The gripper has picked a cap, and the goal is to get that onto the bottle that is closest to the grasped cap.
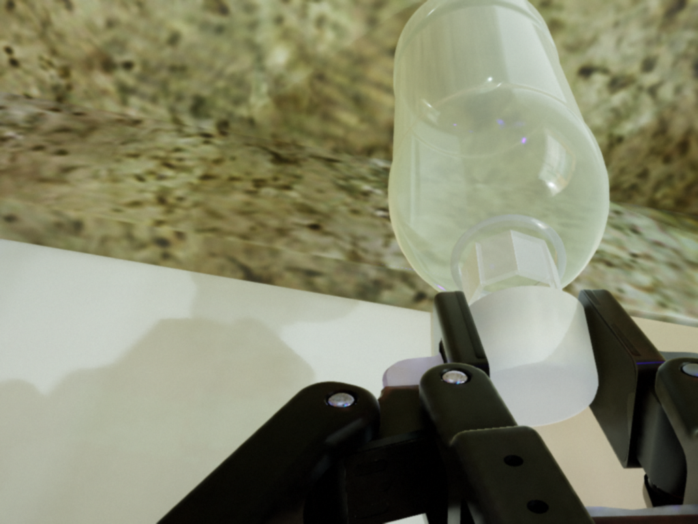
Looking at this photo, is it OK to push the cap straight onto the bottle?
Not yet. Tilt the cap's rear end 16° to the near side, pivoting on its leading end. Then push it straight on.
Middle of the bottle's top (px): [515, 309]
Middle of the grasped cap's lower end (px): [520, 322]
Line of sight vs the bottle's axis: 40°
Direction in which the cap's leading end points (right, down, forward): [0.01, -0.78, 0.63]
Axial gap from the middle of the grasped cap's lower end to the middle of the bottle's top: 5 mm
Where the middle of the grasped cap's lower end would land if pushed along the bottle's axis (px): [518, 309]
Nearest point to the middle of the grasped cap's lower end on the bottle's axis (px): [517, 323]
